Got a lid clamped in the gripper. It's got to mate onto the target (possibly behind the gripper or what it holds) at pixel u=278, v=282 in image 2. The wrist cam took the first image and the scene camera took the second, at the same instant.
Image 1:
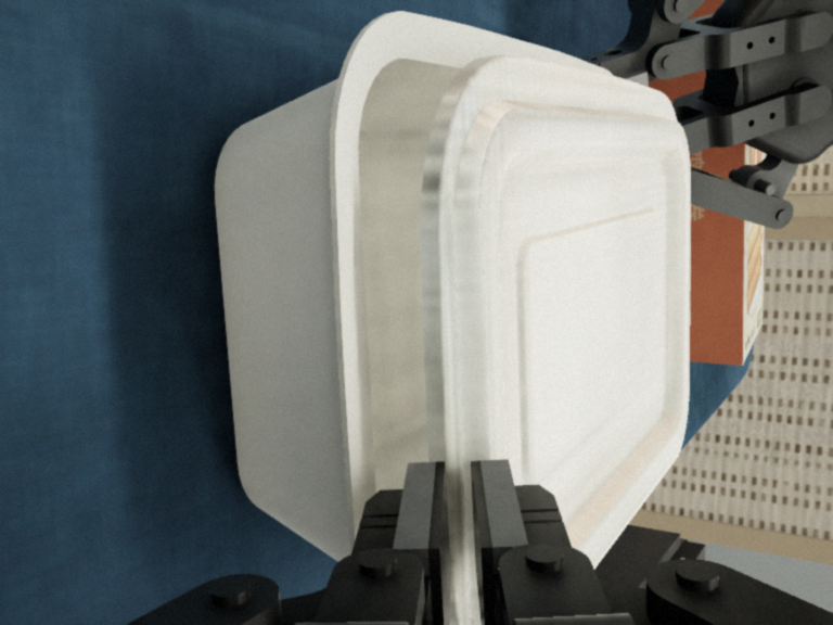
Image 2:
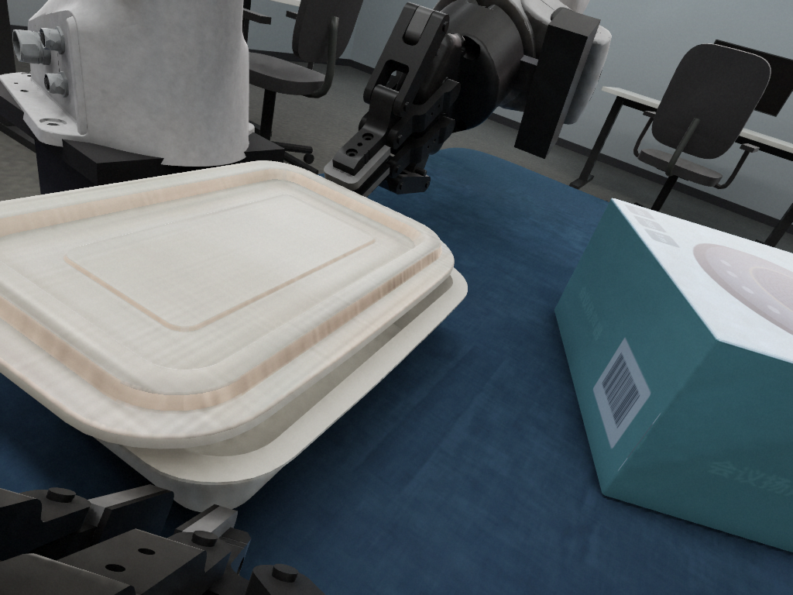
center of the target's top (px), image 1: (535, 291)
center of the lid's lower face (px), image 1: (591, 322)
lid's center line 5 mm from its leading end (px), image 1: (609, 323)
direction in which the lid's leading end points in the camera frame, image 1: [-0.87, -0.05, 0.49]
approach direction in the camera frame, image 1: [-0.87, -0.05, 0.48]
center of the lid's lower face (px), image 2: (248, 253)
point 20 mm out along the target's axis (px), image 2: (284, 240)
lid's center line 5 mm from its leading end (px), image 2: (250, 242)
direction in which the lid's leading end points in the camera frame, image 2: [-0.27, 0.83, 0.50]
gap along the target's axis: 12.7 mm
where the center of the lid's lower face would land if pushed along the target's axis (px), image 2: (245, 280)
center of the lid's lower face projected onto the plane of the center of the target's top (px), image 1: (547, 319)
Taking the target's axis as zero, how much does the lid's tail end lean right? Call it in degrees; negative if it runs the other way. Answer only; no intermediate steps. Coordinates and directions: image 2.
1
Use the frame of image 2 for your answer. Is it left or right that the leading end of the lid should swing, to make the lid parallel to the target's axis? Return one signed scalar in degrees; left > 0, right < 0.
-1
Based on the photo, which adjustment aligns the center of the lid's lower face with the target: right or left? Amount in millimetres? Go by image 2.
right, 13.0 mm
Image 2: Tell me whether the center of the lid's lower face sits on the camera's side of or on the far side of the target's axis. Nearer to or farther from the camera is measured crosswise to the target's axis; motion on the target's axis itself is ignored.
camera's side
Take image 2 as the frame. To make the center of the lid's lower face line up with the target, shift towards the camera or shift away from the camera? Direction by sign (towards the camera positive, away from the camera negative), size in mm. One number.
-1.5
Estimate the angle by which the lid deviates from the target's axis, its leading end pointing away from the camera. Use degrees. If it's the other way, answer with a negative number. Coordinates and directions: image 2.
0
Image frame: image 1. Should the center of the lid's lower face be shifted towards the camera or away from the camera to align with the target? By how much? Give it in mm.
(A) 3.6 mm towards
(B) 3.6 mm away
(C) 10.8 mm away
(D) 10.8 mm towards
D
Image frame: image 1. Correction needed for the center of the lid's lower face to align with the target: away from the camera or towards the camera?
towards
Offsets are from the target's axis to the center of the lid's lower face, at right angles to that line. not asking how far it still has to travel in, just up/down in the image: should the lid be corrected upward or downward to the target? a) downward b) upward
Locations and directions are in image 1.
b
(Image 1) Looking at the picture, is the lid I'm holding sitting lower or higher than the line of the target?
lower
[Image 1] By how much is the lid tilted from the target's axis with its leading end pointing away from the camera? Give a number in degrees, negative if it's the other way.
1
